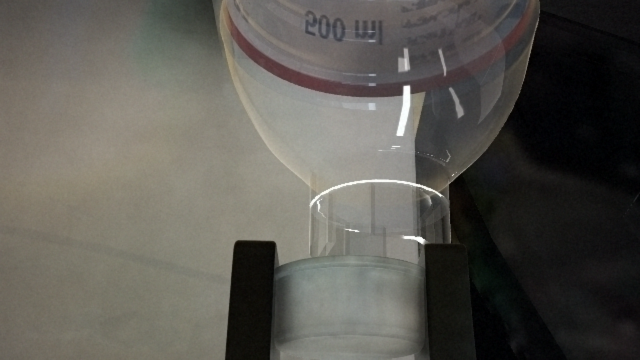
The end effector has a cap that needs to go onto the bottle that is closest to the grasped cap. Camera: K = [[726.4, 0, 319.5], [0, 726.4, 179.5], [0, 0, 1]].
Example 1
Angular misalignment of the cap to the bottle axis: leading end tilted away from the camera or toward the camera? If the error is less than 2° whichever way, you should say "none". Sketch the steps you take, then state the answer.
If it were straight, the cap would be seen about 73° from end-on
It's seen about 74° from end-on
Its tail end leans 74 - 73 = 1° away from the camera, so its leading end points toward the camera
Answer: none
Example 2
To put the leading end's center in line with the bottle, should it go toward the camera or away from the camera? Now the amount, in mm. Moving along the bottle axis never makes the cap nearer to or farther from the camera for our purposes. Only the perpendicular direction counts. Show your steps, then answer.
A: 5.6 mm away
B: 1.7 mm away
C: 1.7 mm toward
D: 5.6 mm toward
Leading end at [349, 278], bottle at [379, 254]
Gap along the axis ≈ 4.1 mm
Pushed straight on, it lands at [349, 257]
Its miss has a component of 3.1 px away from the camera
Scale that way ≈ 1.78 px/mm
Offset = 3.1 / 1.78 = 1.7 mm
Answer: C
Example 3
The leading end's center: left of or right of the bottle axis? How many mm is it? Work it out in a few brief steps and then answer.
Leading end at [349, 278], bottle at [379, 254]
Gap along the axis ≈ 4.1 mm
Pushed straight on, it lands at [349, 257]
Its miss has a component of 30.1 px left
Scale that way ≈ 5.6 px/mm
Offset = 30.1 / 5.6 = 5.4 mm
Answer: left, 5.4 mm
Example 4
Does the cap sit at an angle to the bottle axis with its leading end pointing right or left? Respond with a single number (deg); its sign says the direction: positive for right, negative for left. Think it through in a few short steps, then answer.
Leading end at [349, 278]
10 mm back along its center line: [349, 335]
If it were straight, that would be at [349, 335]
The difference has a component of 0.6 px right
At about 5.8 px/mm, that's 0.6 / 5.8 = 0.1 mm
Its tail end leans asin(0.1 / 10) = 1° that way, so its leading end points left
Answer: -1
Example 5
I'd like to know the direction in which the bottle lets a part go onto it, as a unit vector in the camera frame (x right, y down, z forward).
[0.02, -0.91, 0.41]
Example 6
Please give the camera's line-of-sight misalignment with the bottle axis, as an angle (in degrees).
71°
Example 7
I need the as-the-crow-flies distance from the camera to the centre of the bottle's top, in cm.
13.0 cm
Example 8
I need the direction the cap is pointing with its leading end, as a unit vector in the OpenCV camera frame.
[0.01, -0.92, 0.40]
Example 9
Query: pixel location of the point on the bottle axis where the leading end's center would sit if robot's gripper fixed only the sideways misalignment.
[379, 276]
